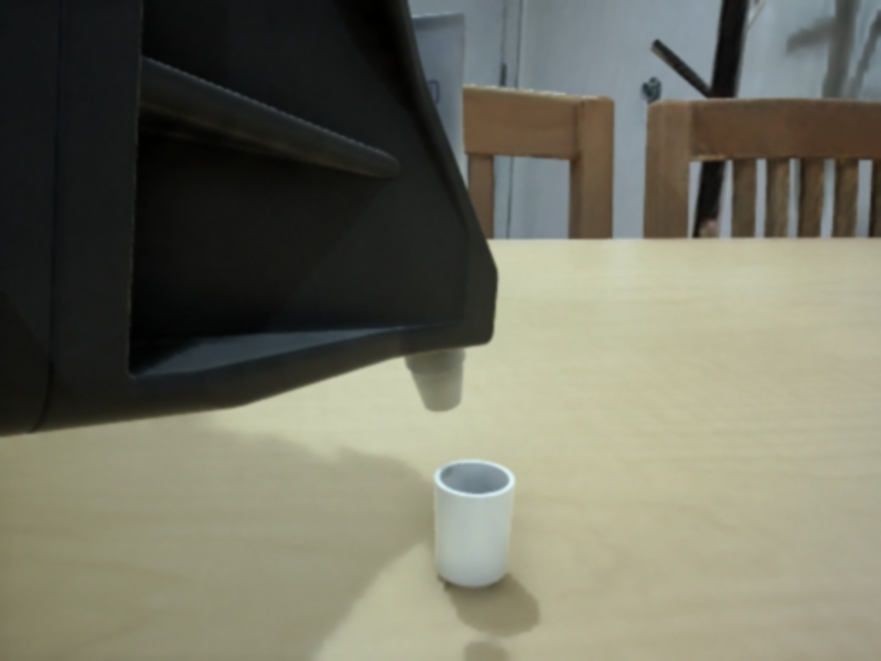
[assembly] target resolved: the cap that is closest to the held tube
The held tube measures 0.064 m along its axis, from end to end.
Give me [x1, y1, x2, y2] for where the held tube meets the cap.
[310, 310, 570, 570]
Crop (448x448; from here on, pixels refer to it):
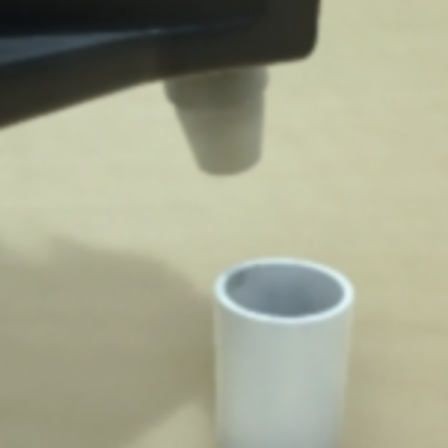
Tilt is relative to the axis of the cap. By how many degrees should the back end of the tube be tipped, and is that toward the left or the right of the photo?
9°, toward the right.
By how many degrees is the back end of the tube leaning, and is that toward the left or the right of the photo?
9°, toward the left.
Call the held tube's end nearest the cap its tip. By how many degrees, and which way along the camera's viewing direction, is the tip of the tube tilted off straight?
11° away from the camera
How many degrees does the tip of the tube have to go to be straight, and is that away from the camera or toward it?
11°, toward the camera
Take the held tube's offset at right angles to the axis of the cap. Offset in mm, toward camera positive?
3 mm
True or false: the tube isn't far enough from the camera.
True
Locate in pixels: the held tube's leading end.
(229, 161)
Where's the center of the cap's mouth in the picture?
(284, 289)
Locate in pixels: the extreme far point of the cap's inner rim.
(284, 262)
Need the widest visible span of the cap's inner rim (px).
120
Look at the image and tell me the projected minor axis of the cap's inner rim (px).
55
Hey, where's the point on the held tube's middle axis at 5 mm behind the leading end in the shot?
(223, 120)
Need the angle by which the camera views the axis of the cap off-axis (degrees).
63
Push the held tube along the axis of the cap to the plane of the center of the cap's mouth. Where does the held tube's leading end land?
(224, 298)
